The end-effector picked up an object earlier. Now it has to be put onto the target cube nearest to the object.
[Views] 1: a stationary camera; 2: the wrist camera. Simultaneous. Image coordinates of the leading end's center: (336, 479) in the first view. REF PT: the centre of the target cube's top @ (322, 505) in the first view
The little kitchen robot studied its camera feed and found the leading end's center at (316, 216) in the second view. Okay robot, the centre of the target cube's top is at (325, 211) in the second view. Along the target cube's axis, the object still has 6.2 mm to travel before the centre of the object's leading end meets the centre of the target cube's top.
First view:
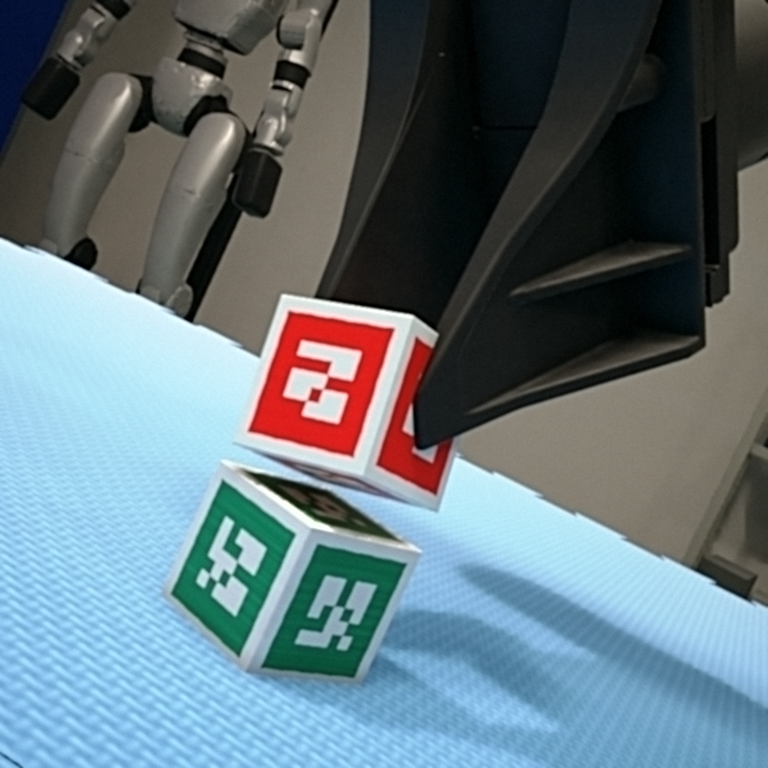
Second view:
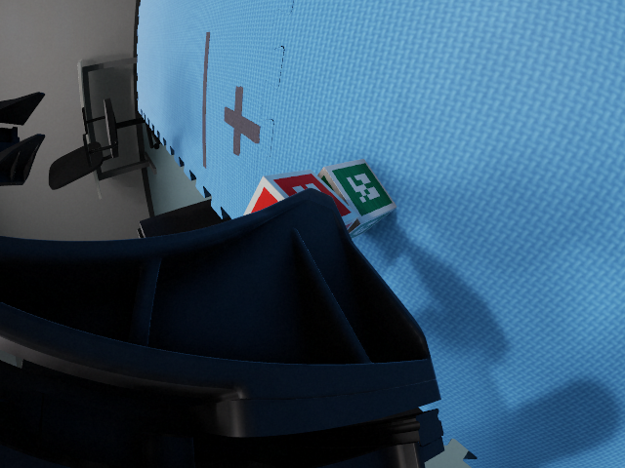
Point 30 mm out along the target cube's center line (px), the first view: (382, 374)
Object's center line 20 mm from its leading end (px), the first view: (365, 388)
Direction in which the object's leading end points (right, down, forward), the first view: [-0.30, 0.94, -0.17]
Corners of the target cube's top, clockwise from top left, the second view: (323, 166), (361, 223), (326, 252), (296, 202)
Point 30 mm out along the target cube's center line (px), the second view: (276, 229)
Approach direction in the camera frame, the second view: [0.74, -0.31, 0.59]
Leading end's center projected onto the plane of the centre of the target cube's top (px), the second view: (325, 212)
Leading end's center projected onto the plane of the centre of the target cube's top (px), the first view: (324, 506)

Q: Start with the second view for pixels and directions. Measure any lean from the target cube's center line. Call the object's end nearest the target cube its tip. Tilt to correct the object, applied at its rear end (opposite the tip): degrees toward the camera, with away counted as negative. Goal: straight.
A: -15°

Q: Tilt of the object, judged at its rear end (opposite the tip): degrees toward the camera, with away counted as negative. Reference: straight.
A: 15°

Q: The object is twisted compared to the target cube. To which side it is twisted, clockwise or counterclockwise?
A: Counterclockwise

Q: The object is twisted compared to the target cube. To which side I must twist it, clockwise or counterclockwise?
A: Clockwise

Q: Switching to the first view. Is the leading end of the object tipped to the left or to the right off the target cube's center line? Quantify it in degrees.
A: 7° right
